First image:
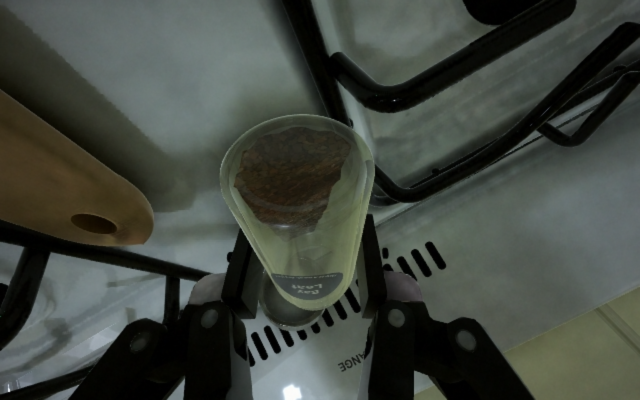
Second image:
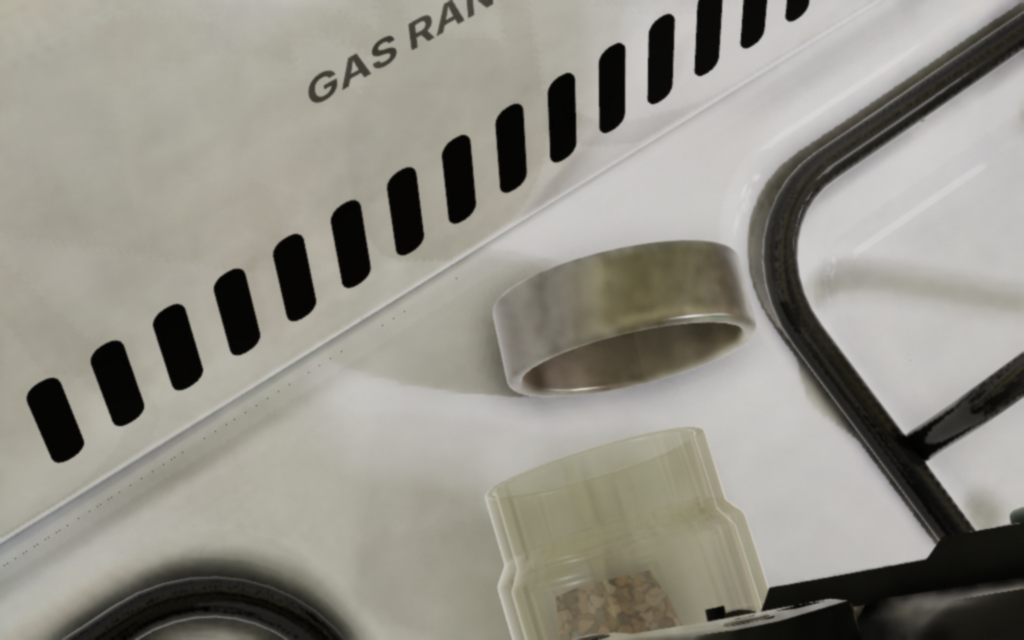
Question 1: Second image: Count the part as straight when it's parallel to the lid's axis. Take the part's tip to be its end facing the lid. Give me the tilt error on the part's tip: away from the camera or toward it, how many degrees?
Toward the camera, 2.5°
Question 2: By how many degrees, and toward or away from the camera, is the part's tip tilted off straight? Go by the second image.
2.5 degrees, toward the camera.
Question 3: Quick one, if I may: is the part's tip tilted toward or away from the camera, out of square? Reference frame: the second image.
Toward
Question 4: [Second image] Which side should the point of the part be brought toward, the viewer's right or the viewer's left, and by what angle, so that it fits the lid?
The viewer's right, 4.4°
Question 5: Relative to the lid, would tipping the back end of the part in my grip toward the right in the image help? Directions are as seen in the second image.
No
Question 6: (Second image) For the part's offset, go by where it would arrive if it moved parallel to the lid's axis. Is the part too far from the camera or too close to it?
Too close to the camera, by 6.0 mm.
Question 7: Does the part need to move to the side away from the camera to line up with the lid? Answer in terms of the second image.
Yes
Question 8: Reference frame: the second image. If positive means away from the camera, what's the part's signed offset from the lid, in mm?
-6.0 mm
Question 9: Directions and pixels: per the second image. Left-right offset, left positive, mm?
10.2 mm
